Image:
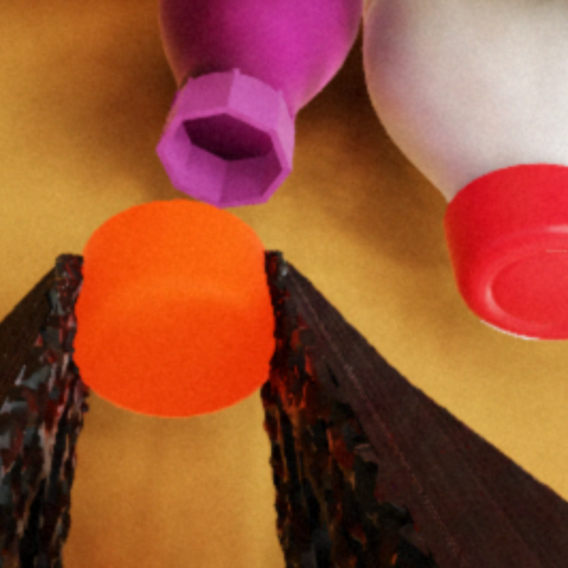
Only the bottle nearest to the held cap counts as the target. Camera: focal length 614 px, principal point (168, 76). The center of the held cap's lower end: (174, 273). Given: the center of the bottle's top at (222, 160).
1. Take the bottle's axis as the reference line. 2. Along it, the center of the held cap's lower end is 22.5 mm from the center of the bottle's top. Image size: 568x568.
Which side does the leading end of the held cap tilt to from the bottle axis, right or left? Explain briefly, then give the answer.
Leading end at (174, 273)
10 mm back along its center line: (174, 326)
If it were straight, that would be at (159, 328)
The difference has a component of 14.0 px right
At about 6.92 px/mm, that's 14.0 / 6.92 = 2.0 mm
Its rear end leans asin(2.0 / 10) = 12° that way, so its leading end points left
=> Left
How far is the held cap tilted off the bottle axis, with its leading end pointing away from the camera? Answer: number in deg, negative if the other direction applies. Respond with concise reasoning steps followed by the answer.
If it were straight, the held cap would be seen about 53° from end-on
It's seen about 47° from end-on
Its rear end leans 53 - 47 = 6° towards the camera, so its leading end points away from the camera
=> 6
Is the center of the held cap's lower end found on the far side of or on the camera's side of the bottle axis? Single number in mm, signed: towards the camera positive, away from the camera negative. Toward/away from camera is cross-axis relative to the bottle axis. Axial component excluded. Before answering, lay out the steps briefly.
Leading end at (174, 273), bottle at (222, 160)
Gap along the axis ≈ 22.5 mm
Pushed straight on, it lands at (199, 177)
Its miss has a component of 21.7 px away from the camera
Scale that way ≈ 3.96 px/mm
Offset = 21.7 / 3.96 = 5.5 mm
=> -5.5
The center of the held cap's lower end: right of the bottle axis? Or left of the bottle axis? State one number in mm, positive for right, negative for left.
-3.3
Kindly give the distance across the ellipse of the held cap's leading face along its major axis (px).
190
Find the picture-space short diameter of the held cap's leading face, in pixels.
135
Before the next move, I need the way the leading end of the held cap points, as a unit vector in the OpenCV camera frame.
[0.00, -0.49, 0.87]
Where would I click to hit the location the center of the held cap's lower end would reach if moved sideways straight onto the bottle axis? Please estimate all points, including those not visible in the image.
(200, 256)
